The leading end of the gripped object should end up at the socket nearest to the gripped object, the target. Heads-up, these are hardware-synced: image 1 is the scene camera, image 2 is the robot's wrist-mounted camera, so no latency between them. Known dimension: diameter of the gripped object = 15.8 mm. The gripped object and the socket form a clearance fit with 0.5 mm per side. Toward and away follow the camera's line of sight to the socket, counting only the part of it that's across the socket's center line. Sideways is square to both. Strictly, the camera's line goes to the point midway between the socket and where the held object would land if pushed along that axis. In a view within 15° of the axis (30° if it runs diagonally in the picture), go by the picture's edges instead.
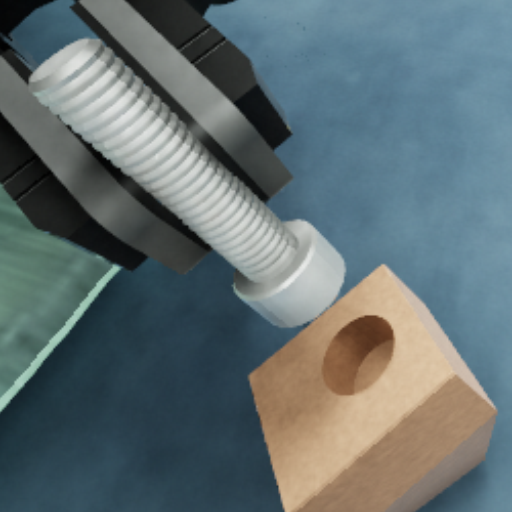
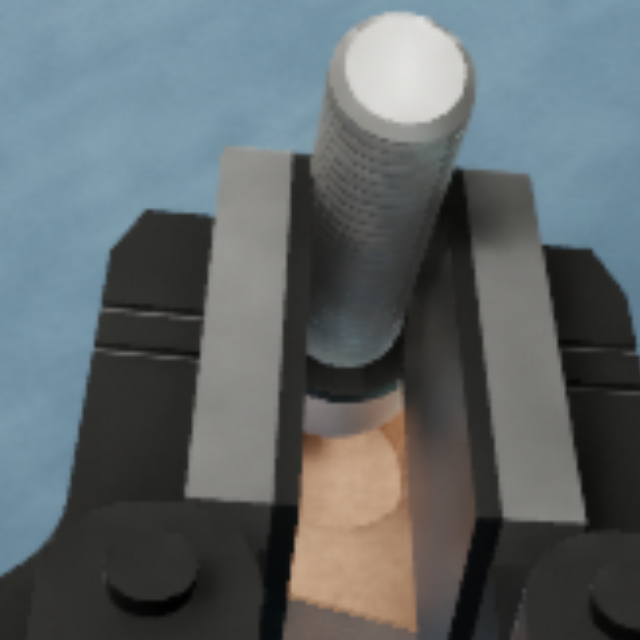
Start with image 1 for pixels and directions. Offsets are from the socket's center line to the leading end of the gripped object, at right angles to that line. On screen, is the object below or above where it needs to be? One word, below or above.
above
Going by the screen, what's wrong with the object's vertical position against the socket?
It's high
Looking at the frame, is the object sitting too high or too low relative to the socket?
Too high
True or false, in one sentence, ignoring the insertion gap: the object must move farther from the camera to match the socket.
True, it must move farther from the camera.
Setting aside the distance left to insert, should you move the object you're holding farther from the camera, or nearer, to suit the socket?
Farther
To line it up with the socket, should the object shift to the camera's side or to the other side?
the other side
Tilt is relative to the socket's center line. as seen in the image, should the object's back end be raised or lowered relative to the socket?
it should be lowered.
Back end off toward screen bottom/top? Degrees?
Toward screen top, 3.2°
